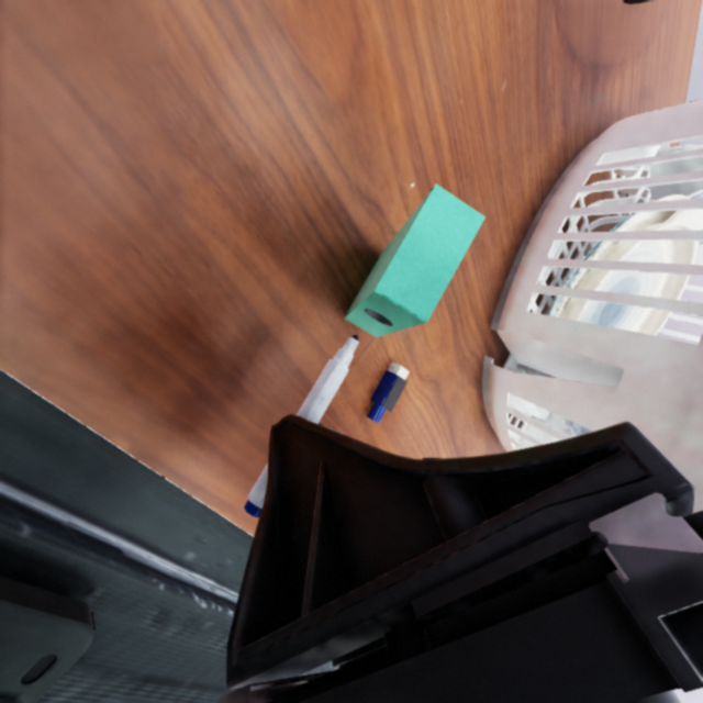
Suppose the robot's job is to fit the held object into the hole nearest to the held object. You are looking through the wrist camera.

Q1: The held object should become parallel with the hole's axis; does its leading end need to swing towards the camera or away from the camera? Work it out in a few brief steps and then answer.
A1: If it were straight, the held object would be seen about 82° from end-on
It's seen about 78° from end-on
Its tail end leans 82 - 78 = 4° towards the camera, so its leading end points away from the camera
Answer: towards
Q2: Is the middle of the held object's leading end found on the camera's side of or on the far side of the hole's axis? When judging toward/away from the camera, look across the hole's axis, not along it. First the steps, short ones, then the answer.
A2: Leading end at [356, 335], hole at [378, 317]
Gap along the axis ≈ 10.8 mm
Pushed straight in, it lands at [368, 314]
Its miss has a component of 2.1 px away from the camera
Scale that way ≈ 0.48 px/mm
Offset = 2.1 / 0.48 = 4.4 mm
Answer: far side
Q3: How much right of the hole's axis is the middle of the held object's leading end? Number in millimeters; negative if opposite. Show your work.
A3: Leading end at [356, 335], hole at [378, 317]
Gap along the axis ≈ 10.8 mm
Pushed straight in, it lands at [368, 314]
Its miss has a component of 10.3 px left
Scale that way ≈ 2.28 px/mm
Offset = 10.3 / 2.28 = 4.5 mm
Answer: -4.5
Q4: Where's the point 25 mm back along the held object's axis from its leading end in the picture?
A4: [327, 384]
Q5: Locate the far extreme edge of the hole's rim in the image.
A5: [377, 320]
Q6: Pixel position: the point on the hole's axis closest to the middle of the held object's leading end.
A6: [366, 339]
